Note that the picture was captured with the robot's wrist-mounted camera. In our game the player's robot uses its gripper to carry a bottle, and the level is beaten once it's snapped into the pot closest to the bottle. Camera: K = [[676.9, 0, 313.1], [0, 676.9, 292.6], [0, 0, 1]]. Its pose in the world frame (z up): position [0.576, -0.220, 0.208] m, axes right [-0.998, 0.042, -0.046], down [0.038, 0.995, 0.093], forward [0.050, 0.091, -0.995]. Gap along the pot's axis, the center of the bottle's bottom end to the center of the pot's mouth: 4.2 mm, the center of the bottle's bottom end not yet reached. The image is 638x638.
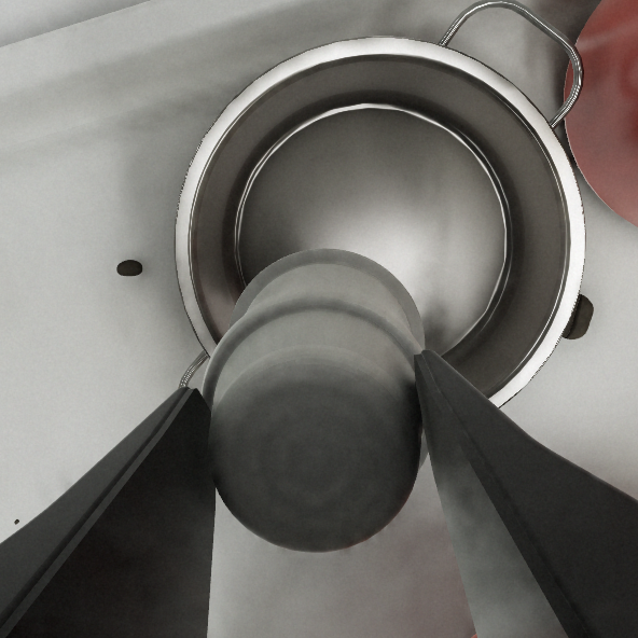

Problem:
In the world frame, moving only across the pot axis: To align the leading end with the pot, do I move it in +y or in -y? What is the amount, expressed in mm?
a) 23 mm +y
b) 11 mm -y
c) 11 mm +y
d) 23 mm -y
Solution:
d

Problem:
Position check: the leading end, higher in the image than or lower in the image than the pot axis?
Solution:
Lower

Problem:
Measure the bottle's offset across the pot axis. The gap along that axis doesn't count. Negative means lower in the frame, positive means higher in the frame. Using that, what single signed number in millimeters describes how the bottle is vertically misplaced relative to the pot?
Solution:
-23 mm

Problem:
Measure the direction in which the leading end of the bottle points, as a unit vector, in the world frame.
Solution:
[0.00, -0.05, -1.00]

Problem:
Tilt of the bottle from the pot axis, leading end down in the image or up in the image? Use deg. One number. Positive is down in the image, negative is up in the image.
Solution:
-3

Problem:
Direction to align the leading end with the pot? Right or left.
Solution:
Right

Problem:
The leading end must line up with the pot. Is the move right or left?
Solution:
Right

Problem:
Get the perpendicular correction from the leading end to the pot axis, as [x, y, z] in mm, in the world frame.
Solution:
[-13.1, -22.6, 0.0]
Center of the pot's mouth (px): (376, 247)
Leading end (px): (325, 345)
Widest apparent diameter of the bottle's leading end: 196 px
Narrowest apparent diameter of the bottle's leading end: 190 px
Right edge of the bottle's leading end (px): (424, 346)
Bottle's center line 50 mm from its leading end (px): (317, 412)
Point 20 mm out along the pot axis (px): (381, 250)
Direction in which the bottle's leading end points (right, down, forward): [0.04, -0.14, 0.99]
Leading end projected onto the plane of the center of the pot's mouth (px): (326, 342)
